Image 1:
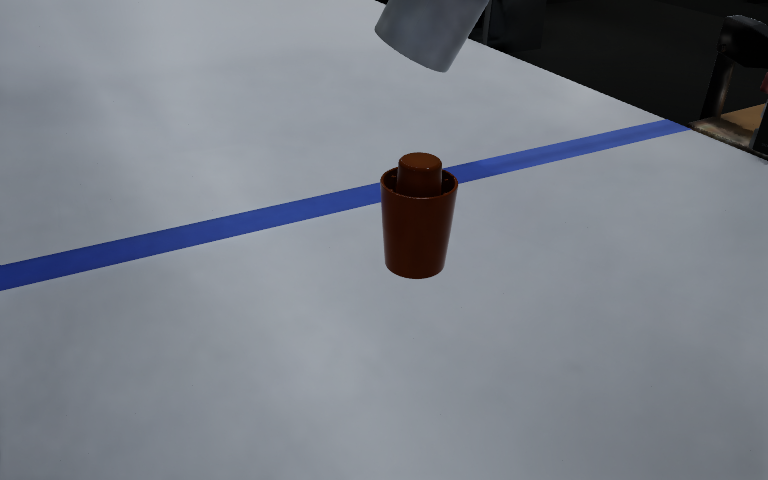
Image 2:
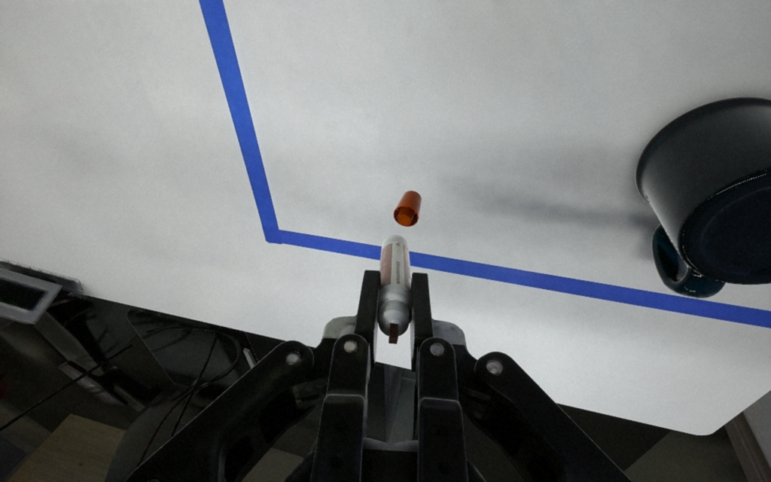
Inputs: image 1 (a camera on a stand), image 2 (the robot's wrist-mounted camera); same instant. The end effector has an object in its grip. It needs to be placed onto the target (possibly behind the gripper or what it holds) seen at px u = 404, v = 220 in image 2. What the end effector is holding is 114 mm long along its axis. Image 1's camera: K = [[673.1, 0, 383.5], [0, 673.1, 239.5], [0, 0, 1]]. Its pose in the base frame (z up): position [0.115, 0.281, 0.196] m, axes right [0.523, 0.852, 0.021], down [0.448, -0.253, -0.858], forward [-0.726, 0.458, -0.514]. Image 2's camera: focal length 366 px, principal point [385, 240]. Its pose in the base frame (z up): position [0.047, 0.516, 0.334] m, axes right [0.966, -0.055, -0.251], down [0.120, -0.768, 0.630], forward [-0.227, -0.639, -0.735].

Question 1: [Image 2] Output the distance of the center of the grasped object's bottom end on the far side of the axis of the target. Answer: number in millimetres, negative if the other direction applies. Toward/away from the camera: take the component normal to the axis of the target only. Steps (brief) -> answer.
Image 2: leading end at [395, 247], target at [404, 220]
Image 1: leading end at [410, 50], target at [420, 159]
Let g be the gap along the axis, d the offset away from image 2's camera, and s the offset to the right in image 2
s ≈ 0.5 mm
In image 2 it looks 18.5 mm out along the axis: 0.63 g + 0.78 d = 18.5
In image 1 it looks 22.4 mm out along the axis: 0.91 g - 0.13 d - 0.39 s = 22.4
Solving: g = 25.3 mm, d = 3.3 mm
So: 3.3
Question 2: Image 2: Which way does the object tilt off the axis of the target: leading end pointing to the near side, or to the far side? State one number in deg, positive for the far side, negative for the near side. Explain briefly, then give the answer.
If it were straight, the object would be seen about 43° from end-on
It's seen about 17° from end-on
Its tail end leans 43 - 17 = 26° to the near side, so its leading end points to the far side
So: 26
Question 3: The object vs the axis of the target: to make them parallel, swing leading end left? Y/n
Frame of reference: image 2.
no
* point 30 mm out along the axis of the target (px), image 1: [427, 25]
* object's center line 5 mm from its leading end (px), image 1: [422, 28]
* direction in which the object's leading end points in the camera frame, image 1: [-0.48, 0.77, 0.43]
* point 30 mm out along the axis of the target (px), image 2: [394, 248]
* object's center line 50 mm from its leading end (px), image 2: [394, 276]
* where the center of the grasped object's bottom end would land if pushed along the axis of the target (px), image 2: [403, 224]
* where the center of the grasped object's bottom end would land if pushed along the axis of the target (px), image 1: [406, 161]
